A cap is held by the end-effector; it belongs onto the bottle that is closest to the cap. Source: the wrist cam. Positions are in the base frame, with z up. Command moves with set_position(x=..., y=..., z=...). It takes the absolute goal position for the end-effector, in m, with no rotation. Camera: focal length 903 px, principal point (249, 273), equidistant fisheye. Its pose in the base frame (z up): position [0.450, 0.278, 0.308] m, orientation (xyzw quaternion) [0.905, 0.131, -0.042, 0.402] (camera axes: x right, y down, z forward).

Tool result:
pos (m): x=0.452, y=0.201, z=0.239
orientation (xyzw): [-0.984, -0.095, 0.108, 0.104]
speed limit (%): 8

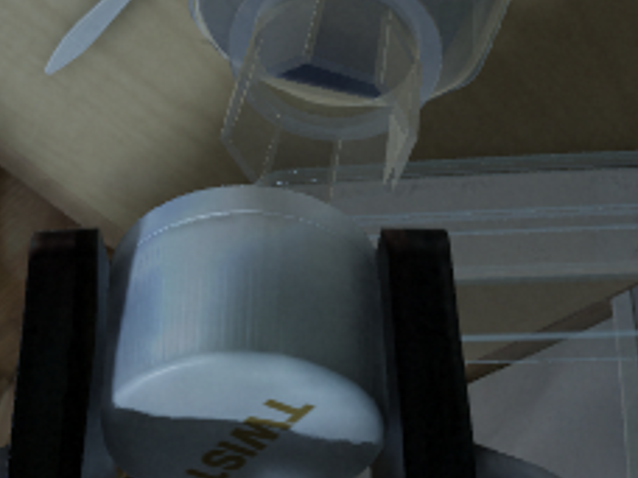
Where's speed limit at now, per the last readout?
8%
